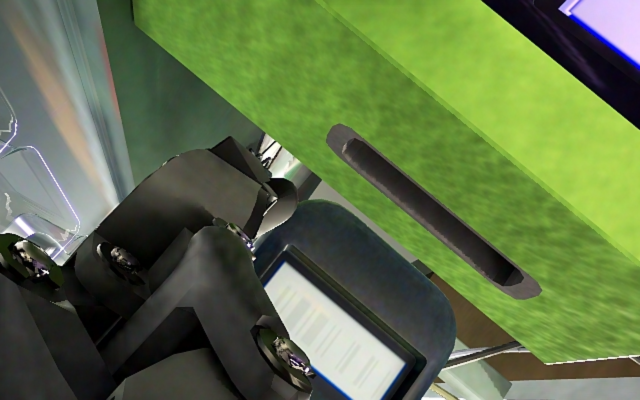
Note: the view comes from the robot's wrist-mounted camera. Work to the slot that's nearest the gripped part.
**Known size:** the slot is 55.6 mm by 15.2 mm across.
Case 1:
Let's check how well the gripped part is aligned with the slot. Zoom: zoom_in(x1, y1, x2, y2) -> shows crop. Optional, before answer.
zoom_in(260, 40, 600, 380)
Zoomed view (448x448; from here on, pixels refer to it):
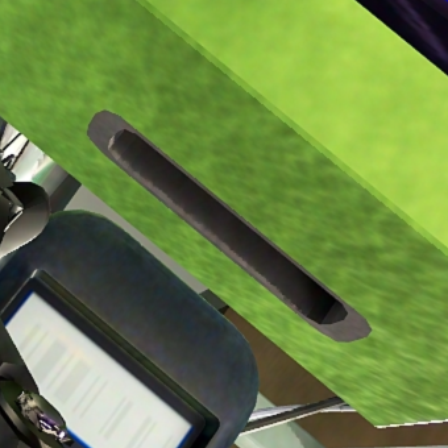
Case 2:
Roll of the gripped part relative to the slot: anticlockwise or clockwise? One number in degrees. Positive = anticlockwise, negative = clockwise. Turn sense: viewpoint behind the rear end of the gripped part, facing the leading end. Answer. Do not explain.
-8
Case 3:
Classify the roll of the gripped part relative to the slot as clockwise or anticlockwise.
clockwise
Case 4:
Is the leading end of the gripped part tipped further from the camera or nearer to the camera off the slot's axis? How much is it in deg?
5 deg nearer
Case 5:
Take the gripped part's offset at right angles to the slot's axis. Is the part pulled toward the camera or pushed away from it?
pulled
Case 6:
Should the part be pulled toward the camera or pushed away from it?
pushed
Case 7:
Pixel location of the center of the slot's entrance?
[224, 229]
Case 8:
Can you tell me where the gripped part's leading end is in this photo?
[172, 276]
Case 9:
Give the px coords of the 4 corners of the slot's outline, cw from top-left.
[122, 122], [356, 315], [318, 328], [103, 150]
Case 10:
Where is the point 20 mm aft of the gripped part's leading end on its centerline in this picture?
[107, 362]
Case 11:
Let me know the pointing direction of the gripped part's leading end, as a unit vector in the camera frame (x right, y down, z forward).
[0.61, -0.75, 0.26]
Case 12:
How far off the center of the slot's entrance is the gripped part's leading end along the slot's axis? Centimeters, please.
1.47 cm
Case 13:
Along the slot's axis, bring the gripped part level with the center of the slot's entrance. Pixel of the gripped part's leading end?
[216, 218]
